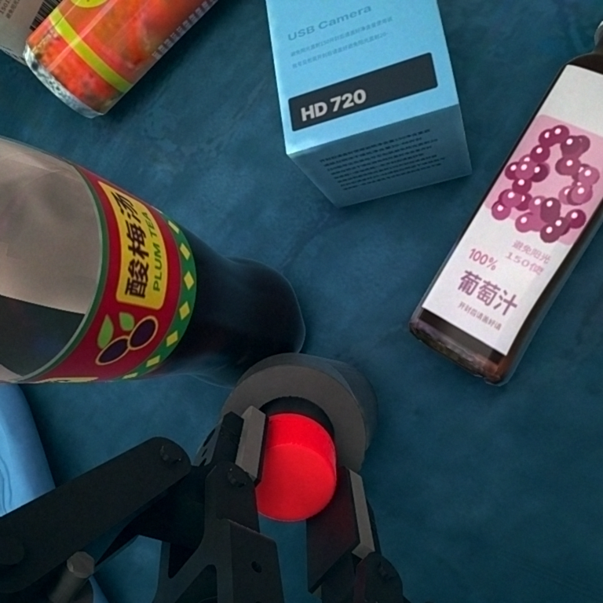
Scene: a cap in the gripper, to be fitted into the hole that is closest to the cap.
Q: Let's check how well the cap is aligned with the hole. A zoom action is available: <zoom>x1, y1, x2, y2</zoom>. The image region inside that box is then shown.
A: <zoom>190, 360, 360, 530</zoom>
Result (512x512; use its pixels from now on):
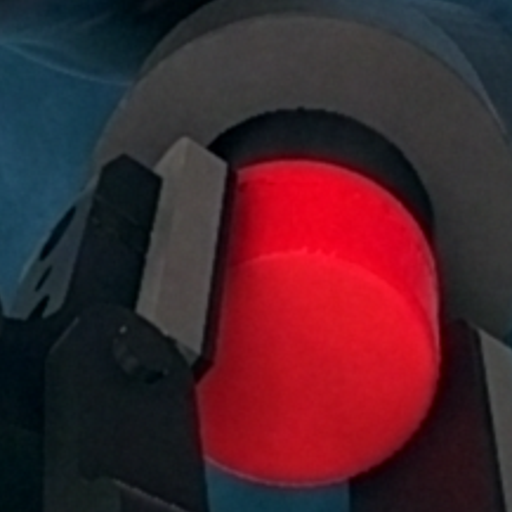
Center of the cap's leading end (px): (298, 282)
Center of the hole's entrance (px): (303, 240)
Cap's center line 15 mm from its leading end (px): (292, 363)
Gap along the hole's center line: 10.9 mm
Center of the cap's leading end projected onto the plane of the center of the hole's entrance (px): (299, 254)
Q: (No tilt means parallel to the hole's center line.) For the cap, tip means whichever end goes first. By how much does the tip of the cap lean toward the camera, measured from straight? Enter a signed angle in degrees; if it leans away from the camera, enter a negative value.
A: 16°
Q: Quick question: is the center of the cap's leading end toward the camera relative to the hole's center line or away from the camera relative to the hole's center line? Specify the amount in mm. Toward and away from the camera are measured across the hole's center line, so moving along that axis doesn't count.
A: Away, 1.7 mm
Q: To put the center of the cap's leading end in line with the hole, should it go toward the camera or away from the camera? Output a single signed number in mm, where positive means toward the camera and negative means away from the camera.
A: 1.7
